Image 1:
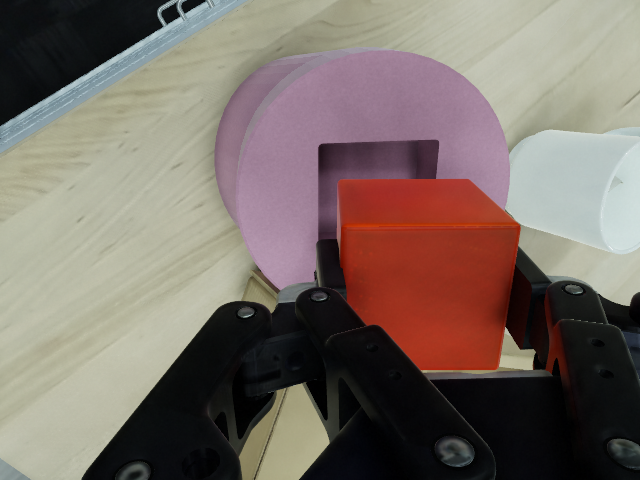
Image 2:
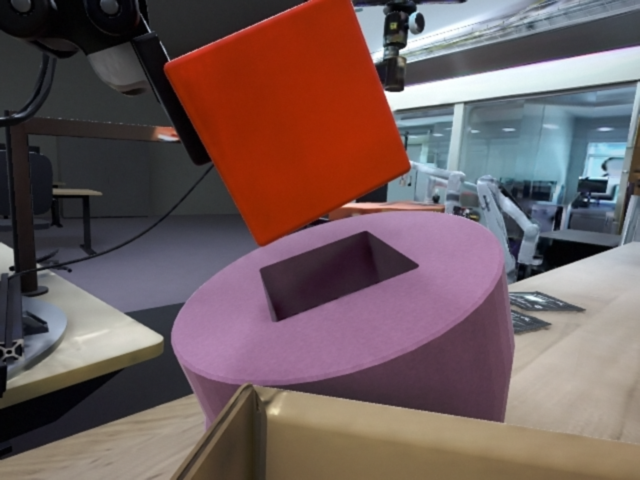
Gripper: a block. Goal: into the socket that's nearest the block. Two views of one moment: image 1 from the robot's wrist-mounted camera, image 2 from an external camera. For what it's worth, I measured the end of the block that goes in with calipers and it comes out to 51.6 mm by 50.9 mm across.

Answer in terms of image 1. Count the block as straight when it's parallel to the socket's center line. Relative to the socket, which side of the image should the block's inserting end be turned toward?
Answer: Left
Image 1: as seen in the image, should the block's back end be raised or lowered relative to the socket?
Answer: it should be lowered.
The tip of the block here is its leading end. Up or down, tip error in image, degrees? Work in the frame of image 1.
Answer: Down 2°
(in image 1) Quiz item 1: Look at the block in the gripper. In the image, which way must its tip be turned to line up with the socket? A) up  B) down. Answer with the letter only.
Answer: A
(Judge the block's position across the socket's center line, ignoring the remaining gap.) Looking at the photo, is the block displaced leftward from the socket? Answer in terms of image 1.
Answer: No
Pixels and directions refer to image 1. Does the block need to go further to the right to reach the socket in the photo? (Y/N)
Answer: N
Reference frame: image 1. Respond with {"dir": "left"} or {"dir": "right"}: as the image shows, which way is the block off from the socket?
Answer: {"dir": "right"}
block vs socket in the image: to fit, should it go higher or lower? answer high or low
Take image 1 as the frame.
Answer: high
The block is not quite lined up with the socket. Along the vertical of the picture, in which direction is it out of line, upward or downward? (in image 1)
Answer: Downward
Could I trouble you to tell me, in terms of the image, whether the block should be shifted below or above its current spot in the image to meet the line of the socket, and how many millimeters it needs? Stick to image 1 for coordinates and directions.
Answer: Above, 6.9 mm
